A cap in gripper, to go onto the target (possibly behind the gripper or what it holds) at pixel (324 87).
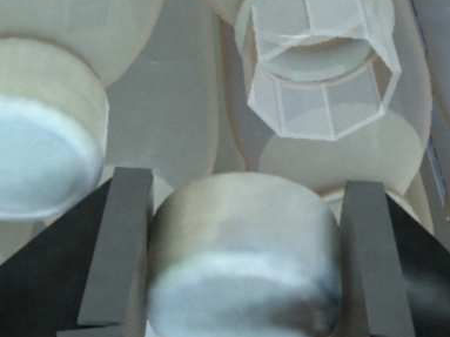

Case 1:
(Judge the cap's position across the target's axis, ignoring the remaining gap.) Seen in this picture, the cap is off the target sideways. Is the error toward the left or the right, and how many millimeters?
Toward the left, 17 mm

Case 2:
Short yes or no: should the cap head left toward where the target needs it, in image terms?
No

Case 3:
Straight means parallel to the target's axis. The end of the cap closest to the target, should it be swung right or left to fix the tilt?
It should be swung left.

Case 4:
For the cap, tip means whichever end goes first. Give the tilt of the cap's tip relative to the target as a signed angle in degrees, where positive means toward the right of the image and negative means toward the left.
+6°

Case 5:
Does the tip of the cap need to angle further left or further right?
Further left

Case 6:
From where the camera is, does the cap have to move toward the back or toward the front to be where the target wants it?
front

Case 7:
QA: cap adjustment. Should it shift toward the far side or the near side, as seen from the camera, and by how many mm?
Near side, 15 mm
